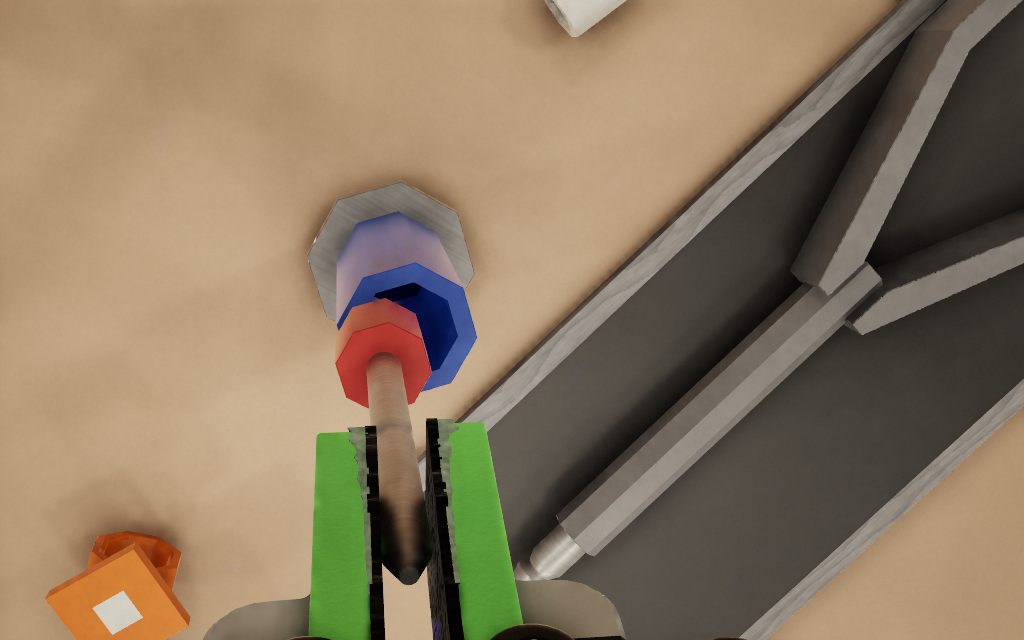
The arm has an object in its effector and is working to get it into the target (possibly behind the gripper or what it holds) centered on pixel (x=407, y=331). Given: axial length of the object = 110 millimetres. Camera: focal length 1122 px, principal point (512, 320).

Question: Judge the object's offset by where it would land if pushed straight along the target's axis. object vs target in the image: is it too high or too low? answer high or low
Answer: high
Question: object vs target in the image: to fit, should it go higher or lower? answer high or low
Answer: low
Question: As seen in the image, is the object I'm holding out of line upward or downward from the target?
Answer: upward
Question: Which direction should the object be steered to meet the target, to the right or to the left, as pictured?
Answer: It should be steered to the right.
